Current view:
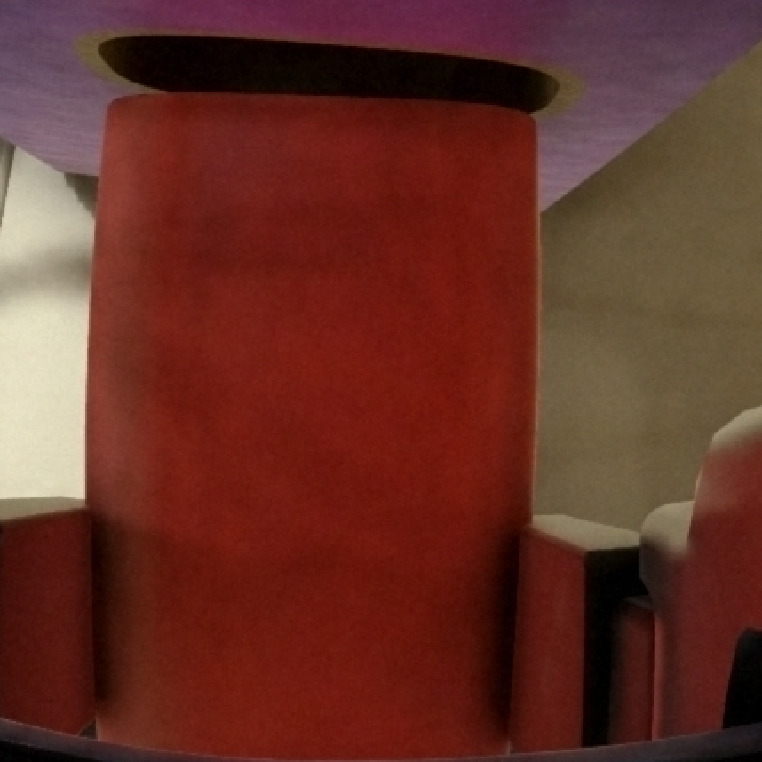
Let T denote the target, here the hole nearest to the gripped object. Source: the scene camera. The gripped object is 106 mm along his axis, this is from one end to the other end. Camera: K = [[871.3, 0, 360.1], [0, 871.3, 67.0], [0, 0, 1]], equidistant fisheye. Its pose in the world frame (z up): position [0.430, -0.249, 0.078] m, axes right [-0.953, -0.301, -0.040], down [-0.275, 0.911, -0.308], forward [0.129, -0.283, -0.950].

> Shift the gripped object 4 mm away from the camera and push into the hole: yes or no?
No. That move goes the wrong way. Swing the gripped object's rear end 3° left, pivoting on its leading end. Shift the gripped object 4 mm towards the camera. Then guide it straight in.

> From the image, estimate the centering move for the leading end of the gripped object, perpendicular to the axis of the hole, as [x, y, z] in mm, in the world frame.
[-0.6, -0.1, 4.2]

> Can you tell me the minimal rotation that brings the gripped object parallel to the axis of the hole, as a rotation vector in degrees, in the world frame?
[-1, 0, -3]

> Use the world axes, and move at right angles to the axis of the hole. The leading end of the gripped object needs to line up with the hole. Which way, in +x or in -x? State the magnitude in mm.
-x, 1 mm

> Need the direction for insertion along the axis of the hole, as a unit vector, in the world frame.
[0.22, -0.97, 0.00]

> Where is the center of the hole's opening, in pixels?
[326, 80]

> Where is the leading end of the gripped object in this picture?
[320, 122]

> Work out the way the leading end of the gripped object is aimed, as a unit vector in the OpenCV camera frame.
[0.02, -0.94, 0.33]

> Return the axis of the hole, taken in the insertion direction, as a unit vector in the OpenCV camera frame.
[0.08, -0.95, 0.30]

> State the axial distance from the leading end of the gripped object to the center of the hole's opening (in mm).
3 mm

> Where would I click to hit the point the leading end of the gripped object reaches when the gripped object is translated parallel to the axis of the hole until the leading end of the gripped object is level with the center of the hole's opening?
[323, 93]

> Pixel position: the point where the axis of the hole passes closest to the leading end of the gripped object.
[323, 111]
